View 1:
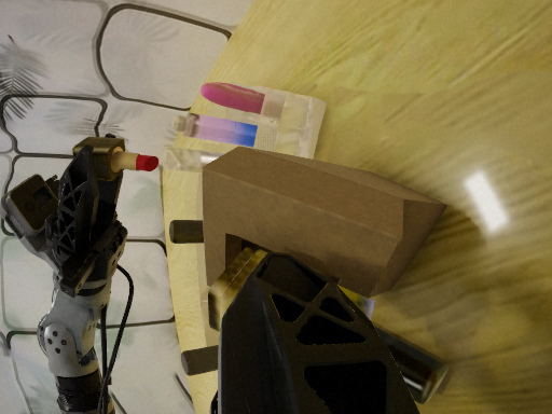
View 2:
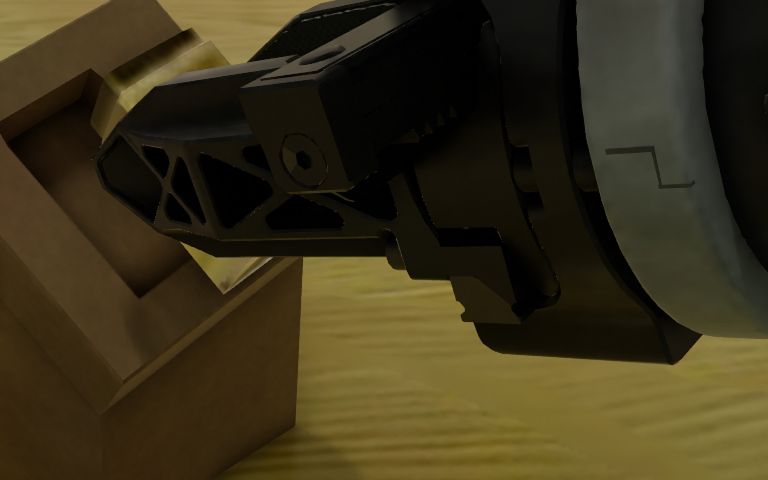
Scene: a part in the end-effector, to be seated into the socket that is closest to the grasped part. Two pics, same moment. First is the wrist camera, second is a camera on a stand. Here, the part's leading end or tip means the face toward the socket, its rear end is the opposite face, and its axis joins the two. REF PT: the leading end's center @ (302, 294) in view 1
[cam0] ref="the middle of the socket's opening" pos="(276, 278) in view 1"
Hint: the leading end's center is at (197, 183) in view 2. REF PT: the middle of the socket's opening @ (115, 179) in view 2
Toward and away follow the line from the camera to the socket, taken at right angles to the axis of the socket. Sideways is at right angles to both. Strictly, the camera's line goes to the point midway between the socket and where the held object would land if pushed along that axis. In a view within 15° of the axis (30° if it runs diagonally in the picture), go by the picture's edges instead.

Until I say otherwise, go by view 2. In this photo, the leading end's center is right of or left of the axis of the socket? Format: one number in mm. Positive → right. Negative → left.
13.8
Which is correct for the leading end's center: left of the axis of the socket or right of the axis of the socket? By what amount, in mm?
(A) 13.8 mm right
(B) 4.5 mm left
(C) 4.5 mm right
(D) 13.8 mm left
A
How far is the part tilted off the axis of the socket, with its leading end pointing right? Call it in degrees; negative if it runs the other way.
1
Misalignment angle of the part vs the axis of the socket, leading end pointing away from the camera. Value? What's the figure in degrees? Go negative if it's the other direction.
-1
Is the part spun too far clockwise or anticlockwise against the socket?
clockwise
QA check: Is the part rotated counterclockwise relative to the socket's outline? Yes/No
No
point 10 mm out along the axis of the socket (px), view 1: (264, 298)
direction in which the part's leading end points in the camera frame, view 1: [0.43, -0.45, 0.78]
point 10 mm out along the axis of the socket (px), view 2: (125, 157)
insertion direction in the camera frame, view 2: [-0.39, 0.36, 0.85]
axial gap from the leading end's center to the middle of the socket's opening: 8.8 mm
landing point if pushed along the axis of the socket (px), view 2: (186, 201)
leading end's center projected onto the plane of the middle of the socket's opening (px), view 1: (311, 275)
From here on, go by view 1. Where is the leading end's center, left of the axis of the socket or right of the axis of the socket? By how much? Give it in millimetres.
right, 9.9 mm
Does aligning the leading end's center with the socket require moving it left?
yes
